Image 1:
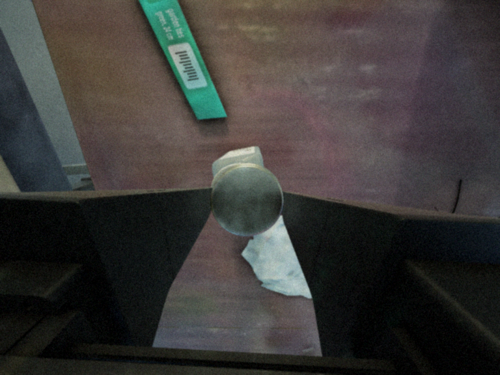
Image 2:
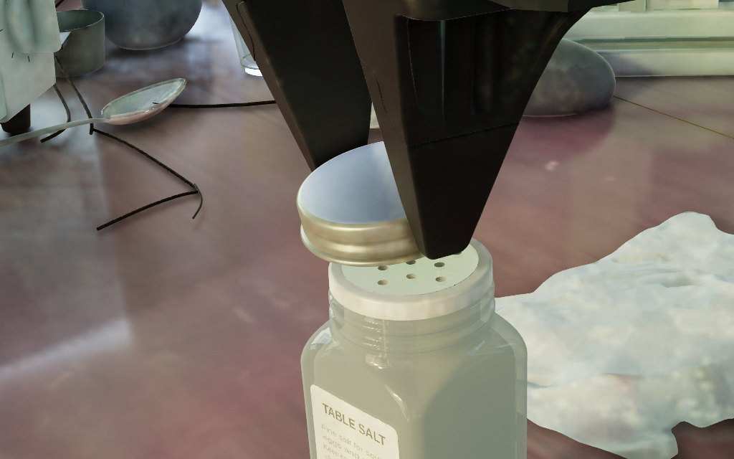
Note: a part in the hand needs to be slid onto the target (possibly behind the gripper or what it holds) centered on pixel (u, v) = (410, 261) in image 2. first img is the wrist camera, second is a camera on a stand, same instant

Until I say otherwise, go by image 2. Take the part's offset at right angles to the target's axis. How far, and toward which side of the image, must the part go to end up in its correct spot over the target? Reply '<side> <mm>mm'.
right 3.8mm
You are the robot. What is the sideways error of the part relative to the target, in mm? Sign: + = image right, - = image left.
-3.8 mm
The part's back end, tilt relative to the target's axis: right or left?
left
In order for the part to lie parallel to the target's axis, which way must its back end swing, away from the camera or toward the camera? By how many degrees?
away, 4°
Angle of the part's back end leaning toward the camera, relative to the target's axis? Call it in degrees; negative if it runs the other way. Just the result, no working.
+4
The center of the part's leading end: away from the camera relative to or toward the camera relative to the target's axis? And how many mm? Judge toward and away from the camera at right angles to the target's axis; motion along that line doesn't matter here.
away, 5.6 mm
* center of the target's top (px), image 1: (238, 193)
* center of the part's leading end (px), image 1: (247, 198)
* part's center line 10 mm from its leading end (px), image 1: (247, 202)
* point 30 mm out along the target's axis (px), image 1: (232, 212)
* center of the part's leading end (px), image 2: (392, 217)
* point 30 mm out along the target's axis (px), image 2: (404, 145)
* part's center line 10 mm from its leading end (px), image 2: (384, 181)
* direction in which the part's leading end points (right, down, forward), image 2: [0.20, 0.85, 0.49]
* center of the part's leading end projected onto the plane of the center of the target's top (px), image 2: (394, 251)
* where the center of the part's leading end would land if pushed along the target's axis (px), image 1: (247, 193)
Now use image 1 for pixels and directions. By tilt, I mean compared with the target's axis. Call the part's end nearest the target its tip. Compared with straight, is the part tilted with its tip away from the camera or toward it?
It's tilted with its tip away from the camera.
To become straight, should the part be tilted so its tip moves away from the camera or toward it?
It should be tilted so its tip moves toward the camera.
